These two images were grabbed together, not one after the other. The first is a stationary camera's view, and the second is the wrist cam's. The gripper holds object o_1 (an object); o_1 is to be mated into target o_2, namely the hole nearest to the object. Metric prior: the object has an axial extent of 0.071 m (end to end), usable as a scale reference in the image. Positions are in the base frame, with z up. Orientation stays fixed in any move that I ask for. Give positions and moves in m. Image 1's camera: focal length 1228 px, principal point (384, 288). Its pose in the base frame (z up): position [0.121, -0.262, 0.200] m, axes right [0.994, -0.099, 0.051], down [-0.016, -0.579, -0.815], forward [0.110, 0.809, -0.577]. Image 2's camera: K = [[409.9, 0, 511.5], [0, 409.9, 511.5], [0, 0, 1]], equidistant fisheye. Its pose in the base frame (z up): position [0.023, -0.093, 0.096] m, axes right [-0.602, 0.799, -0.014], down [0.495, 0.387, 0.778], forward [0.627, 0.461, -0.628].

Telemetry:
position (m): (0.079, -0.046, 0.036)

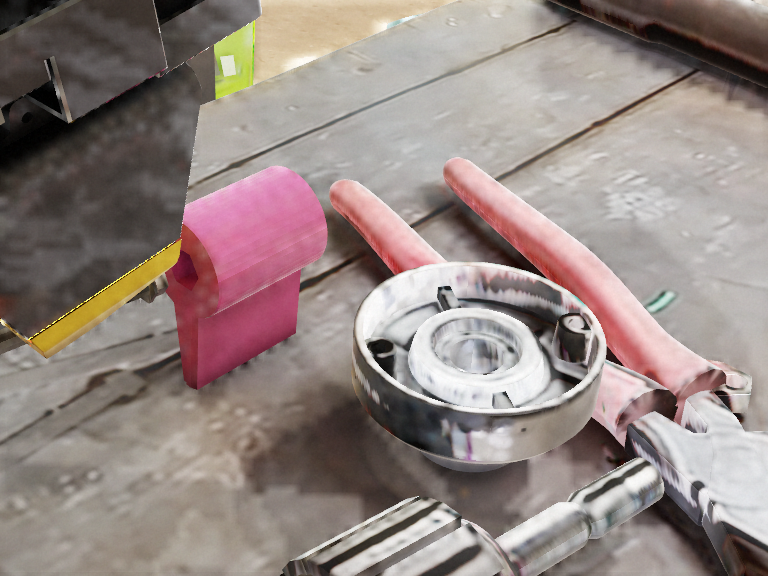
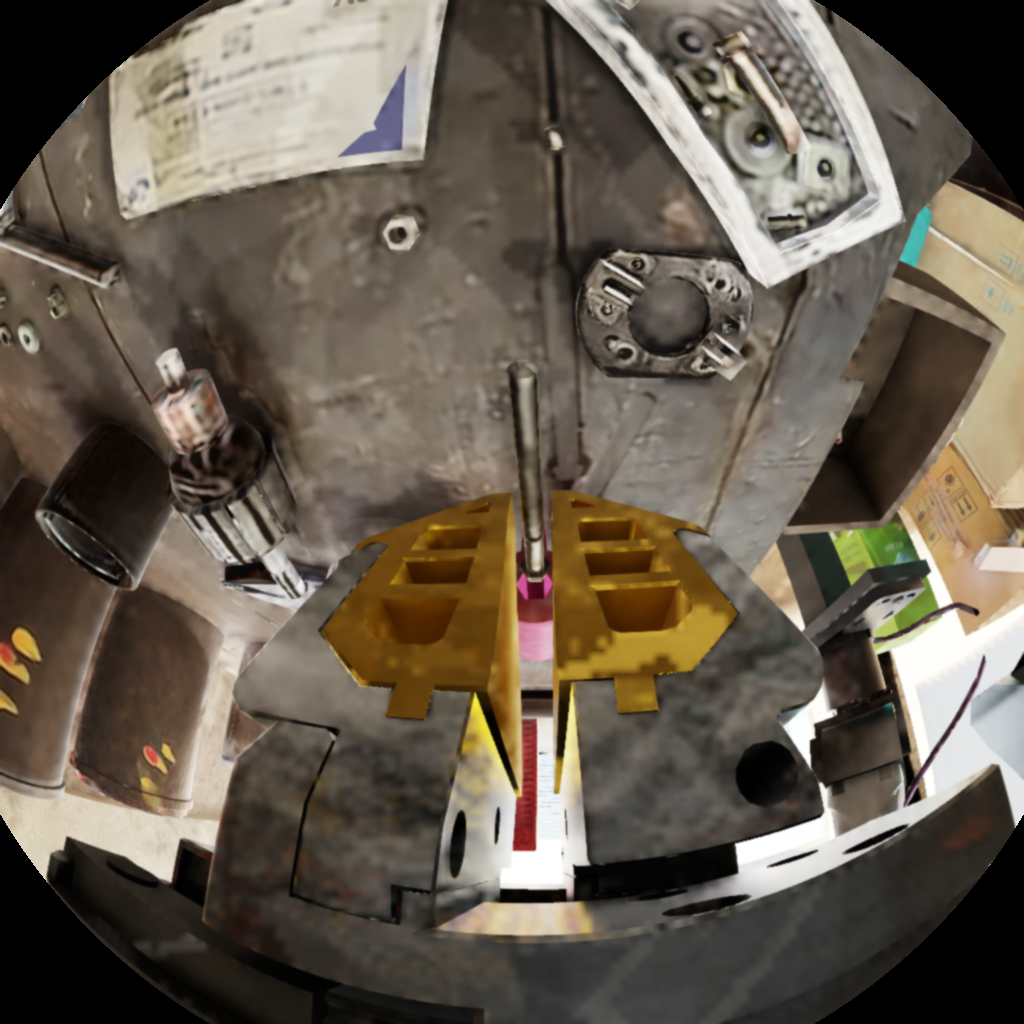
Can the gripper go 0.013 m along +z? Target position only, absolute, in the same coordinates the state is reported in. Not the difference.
(0.079, -0.046, 0.049)
